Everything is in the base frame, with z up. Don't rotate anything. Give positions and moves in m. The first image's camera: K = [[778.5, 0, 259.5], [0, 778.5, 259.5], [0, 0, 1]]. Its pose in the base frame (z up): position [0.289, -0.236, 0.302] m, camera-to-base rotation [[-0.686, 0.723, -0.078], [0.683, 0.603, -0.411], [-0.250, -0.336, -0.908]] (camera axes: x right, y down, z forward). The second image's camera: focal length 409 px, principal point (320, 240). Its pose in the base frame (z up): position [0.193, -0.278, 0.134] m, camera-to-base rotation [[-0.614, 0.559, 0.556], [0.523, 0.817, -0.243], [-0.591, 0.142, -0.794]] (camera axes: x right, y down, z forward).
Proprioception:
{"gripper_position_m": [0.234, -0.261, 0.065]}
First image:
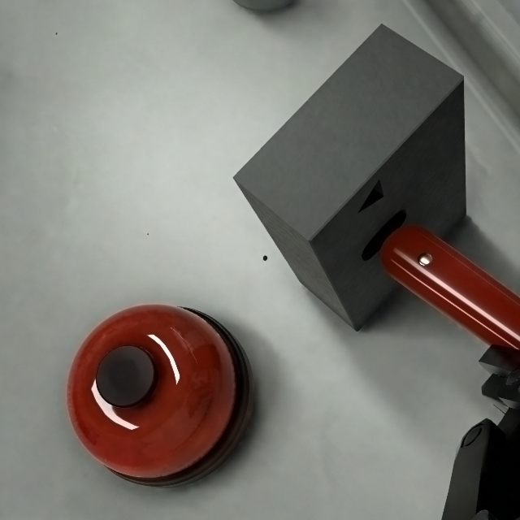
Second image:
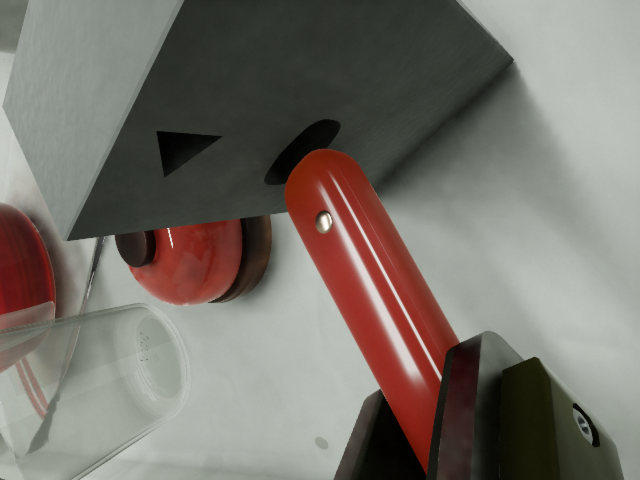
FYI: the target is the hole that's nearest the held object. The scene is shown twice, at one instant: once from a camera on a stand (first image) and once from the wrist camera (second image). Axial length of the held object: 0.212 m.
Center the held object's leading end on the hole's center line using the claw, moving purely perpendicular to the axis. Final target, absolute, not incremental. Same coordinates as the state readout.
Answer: [0.234, -0.261, 0.065]
